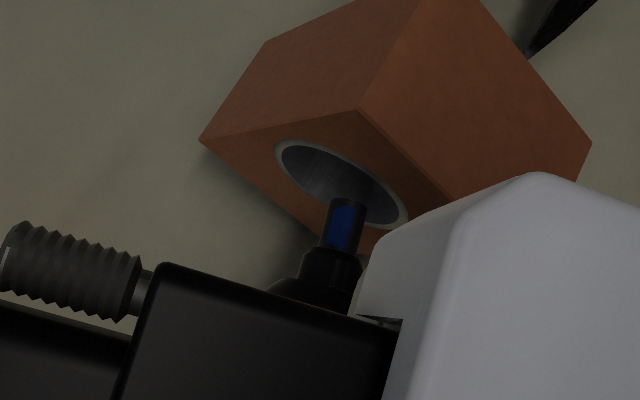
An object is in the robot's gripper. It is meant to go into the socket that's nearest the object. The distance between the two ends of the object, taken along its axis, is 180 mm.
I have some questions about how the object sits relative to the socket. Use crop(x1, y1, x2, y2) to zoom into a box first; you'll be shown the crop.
crop(230, 90, 500, 360)
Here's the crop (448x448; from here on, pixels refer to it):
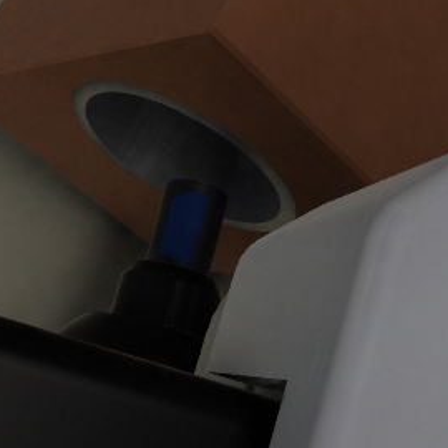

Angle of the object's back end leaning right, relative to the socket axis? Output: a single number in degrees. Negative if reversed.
14

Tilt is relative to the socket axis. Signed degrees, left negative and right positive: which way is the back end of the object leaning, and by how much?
+14°

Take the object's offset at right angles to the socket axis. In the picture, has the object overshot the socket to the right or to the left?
It has overshot to the right.

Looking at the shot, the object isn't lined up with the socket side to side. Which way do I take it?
Left

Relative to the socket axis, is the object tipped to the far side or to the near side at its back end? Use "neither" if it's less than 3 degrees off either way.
neither

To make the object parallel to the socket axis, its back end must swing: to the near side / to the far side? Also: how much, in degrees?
near side, 1 degree
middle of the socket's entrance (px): (180, 161)
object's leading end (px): (197, 189)
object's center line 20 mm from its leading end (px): (166, 307)
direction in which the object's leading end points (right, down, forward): [0.26, -0.92, 0.28]
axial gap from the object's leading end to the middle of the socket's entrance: 3.0 mm
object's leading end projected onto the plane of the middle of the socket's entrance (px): (206, 174)
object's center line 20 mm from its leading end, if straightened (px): (137, 295)
